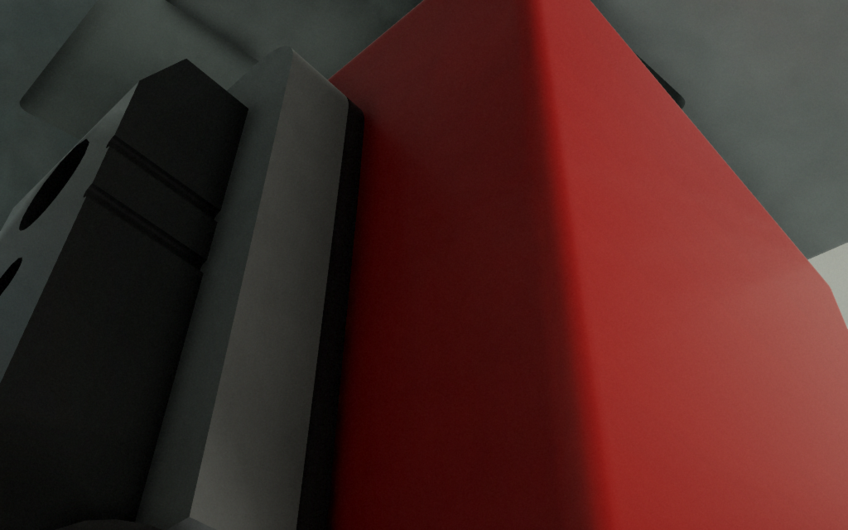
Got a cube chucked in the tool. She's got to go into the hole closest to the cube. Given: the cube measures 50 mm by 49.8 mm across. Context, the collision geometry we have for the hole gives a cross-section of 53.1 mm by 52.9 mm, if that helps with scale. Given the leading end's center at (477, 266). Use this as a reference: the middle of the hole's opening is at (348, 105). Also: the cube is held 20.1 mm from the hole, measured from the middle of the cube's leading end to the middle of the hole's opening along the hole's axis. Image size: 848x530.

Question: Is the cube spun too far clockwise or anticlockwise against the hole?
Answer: clockwise
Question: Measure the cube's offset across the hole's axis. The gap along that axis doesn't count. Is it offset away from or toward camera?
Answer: Away
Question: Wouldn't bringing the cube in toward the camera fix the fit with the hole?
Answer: Yes
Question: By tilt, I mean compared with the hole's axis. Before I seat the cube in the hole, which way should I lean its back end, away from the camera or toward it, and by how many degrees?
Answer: Away from the camera, by 9 degrees.
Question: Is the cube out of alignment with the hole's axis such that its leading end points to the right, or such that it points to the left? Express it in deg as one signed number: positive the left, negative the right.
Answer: -1
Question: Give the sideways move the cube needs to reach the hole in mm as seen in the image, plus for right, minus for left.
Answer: -14.2 mm
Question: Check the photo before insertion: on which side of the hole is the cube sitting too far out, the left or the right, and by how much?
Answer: The right, 14.2 mm
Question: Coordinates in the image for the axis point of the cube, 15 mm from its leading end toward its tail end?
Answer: (480, 389)
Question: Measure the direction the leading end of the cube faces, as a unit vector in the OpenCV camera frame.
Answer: [0.03, -0.71, 0.70]
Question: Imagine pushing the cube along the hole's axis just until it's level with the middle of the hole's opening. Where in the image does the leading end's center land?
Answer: (474, 120)
